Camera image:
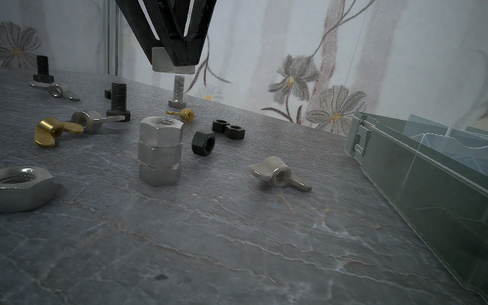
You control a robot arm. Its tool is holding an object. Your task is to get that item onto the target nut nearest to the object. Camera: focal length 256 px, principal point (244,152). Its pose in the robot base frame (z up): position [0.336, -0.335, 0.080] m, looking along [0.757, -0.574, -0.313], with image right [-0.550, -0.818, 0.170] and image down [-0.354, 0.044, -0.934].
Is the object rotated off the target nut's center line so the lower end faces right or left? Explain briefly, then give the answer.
Lower end at (174,72)
10 mm back along its center line: (174,54)
If it were straight, that would be at (175,54)
The difference has a component of 1.5 px left
At about 1.81 px/mm, that's 1.5 / 1.81 = 0.8 mm
Its tail end leans asin(0.8 / 10) = 5° that way, so its lower end points right
Answer: right
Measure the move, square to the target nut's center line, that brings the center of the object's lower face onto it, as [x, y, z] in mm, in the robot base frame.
[-0.7, 4.6, 0.0]
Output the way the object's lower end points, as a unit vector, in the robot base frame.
[-0.05, -0.07, -1.00]
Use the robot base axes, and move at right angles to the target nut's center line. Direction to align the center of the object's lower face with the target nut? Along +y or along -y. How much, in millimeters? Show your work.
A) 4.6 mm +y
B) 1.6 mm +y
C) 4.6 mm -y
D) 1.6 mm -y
Move right ≈ -4.1 mm, along [-0.33, -0.95, 0.00]
Move to the far side ≈ -2.2 mm, along [0.95, -0.33, 0.00]
y: -4.1 × -0.95 + -2.2 × -0.33 = 4.6 mm
Answer: A
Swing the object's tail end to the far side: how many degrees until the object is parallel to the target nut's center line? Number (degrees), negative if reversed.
-1
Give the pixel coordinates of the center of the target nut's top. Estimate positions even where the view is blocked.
(163,120)
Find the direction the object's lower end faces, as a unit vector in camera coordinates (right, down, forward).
[-0.08, 0.95, 0.31]
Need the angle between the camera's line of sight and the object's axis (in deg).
88 degrees
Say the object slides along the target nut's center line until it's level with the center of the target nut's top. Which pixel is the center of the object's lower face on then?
(170,120)
